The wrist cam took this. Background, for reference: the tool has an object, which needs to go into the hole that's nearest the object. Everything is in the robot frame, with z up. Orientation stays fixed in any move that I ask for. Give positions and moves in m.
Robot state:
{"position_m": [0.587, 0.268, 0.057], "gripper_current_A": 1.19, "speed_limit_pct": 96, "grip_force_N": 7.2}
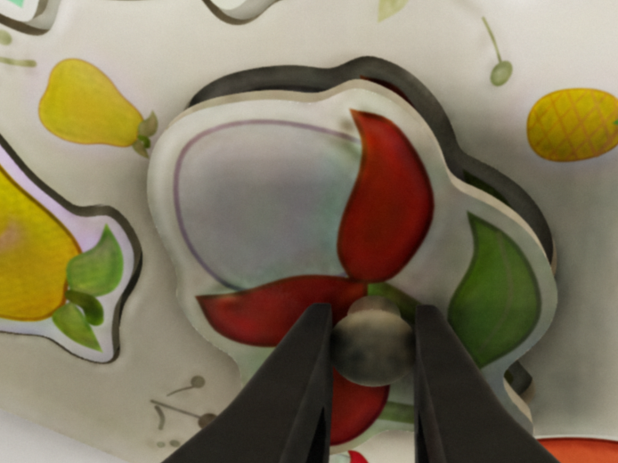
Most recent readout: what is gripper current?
1.19 A
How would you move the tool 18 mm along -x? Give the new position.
[0.569, 0.268, 0.057]
